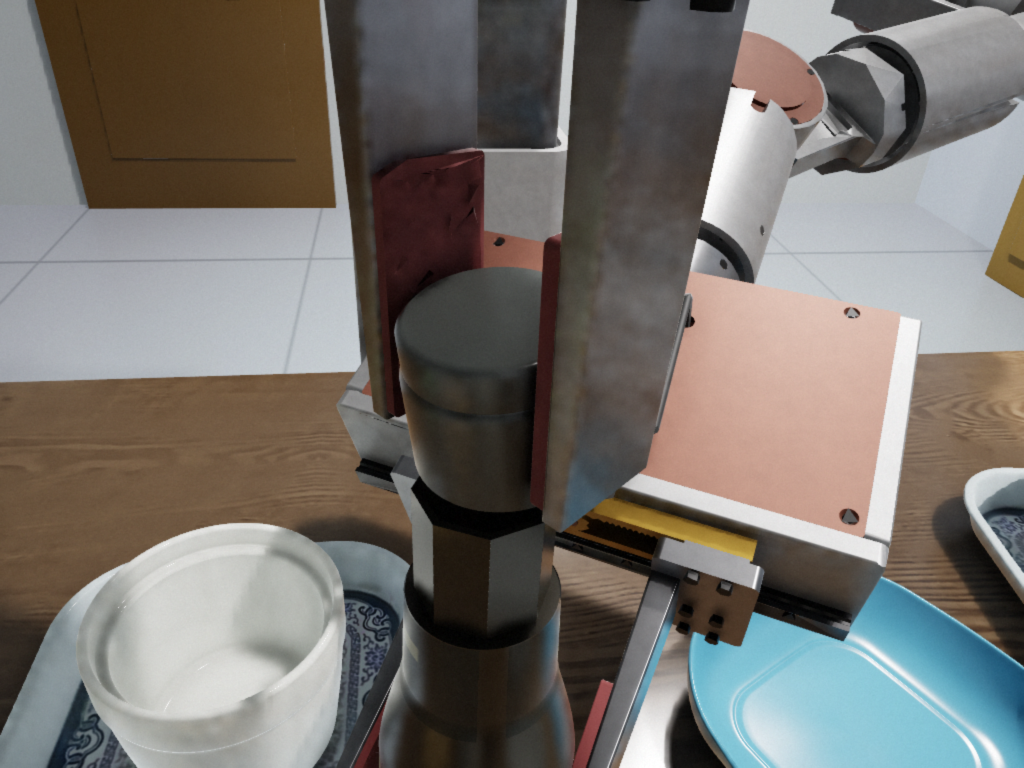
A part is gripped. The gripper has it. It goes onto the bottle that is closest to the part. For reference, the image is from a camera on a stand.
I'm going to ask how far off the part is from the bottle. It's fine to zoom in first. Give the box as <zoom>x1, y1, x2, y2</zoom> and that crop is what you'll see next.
<zoom>320, 200, 680, 560</zoom>
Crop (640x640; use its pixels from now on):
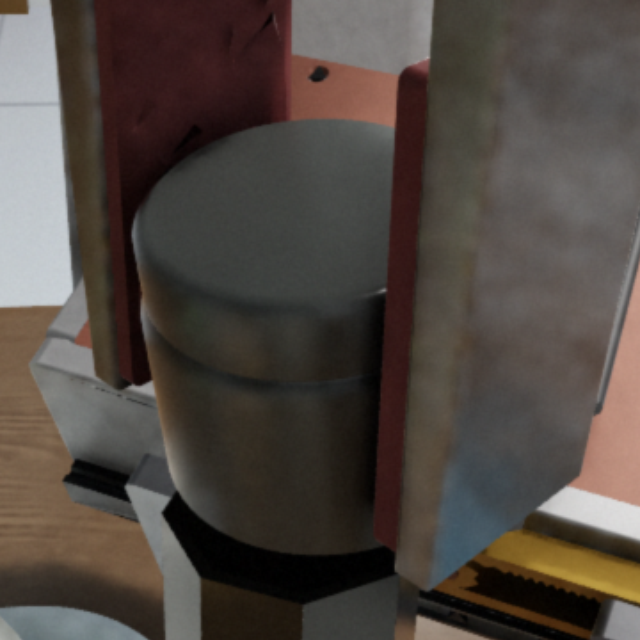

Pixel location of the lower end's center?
[328, 434]

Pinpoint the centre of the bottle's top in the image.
[294, 510]

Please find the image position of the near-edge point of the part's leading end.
[327, 555]

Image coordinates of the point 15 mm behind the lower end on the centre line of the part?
[317, 311]

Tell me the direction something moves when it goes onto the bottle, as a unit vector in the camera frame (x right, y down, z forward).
[-0.04, 0.84, 0.54]

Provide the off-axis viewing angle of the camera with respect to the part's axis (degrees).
48

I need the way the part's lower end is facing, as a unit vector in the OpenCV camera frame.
[0.06, 0.79, 0.61]

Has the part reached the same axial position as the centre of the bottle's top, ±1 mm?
no

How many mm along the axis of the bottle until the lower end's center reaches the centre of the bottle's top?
7.0 mm

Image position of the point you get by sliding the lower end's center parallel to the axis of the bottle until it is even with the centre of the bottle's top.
[326, 491]

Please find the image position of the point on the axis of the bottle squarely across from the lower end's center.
[296, 453]

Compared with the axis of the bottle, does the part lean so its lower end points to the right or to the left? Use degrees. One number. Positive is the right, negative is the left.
6

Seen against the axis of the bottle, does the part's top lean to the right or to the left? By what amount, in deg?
6° left

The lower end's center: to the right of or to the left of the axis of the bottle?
right

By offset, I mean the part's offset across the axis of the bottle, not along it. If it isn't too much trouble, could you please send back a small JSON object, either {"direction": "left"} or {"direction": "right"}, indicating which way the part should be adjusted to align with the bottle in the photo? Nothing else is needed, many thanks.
{"direction": "left"}

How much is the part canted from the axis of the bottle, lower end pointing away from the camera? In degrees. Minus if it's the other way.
6

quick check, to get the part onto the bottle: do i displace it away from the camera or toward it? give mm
toward the camera, 3.1 mm

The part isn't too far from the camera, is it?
Yes, it is.
